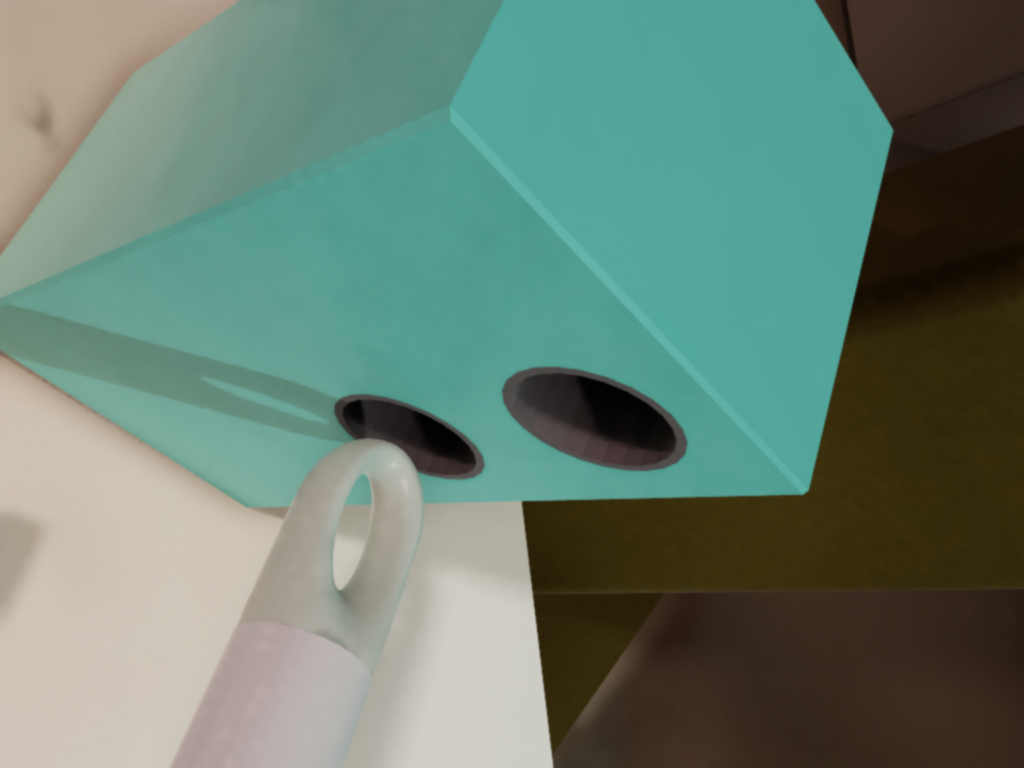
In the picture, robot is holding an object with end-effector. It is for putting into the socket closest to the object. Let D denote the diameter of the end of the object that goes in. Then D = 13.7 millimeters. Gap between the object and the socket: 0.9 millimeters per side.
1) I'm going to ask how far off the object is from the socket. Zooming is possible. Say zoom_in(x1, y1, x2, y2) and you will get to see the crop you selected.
zoom_in(0, 158, 610, 768)
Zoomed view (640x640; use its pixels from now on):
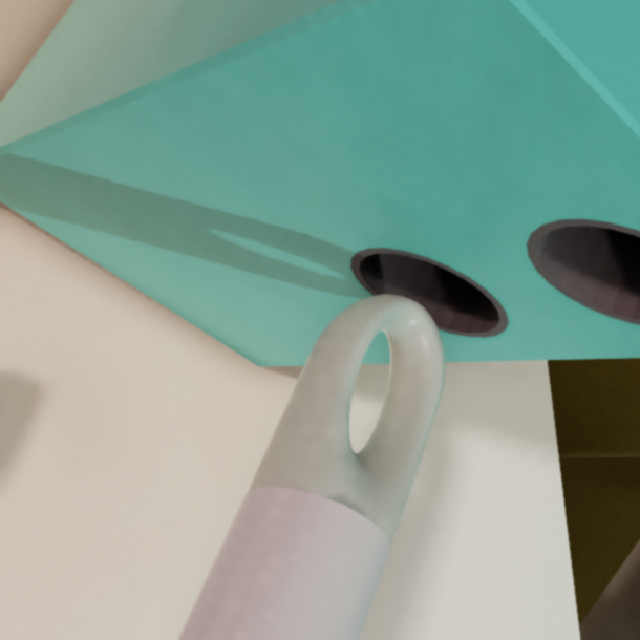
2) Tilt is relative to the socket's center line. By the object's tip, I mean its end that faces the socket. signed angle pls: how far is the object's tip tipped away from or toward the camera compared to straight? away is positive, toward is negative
+12.4°
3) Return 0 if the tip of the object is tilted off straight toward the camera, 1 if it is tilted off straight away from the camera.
1
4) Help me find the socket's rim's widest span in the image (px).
151
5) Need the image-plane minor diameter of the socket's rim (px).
56
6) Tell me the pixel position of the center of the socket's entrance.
(429, 294)
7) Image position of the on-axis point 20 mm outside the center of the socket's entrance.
(348, 476)
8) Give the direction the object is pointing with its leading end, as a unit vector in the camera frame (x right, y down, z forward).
[0.23, -0.74, 0.63]
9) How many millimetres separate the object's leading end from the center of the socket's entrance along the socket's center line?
2 mm
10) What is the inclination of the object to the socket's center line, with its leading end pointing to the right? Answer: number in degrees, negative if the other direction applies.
-2.5
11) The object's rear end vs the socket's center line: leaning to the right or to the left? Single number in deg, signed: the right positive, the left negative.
2.5
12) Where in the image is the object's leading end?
(404, 305)
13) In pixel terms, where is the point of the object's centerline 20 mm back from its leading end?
(335, 479)
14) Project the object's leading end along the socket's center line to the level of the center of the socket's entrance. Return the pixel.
(412, 289)
